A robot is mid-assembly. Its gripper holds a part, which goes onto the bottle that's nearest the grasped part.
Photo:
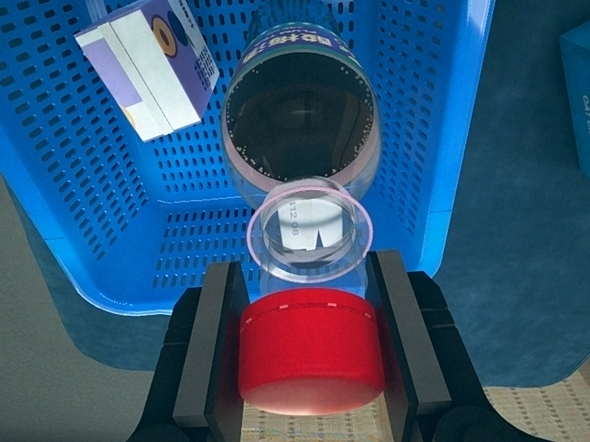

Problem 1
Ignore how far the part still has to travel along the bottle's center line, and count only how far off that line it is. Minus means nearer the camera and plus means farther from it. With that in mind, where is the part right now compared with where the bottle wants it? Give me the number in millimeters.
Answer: +5.7 mm

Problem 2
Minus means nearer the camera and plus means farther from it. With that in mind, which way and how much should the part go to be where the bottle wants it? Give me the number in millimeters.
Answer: -5.7 mm

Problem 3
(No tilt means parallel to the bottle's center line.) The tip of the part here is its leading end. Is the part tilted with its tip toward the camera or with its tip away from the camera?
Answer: It's tilted 13° with its tip toward the camera.

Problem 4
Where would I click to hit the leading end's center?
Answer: (307, 320)

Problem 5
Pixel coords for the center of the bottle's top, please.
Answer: (313, 287)

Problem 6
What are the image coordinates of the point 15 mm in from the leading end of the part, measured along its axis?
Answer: (311, 388)

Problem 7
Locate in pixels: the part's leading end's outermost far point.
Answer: (310, 345)

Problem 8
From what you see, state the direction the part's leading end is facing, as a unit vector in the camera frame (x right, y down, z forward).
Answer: [-0.03, -0.78, 0.63]

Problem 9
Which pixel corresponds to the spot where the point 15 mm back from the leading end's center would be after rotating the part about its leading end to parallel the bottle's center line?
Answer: (311, 381)

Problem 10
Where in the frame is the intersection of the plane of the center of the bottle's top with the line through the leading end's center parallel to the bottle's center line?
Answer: (306, 303)
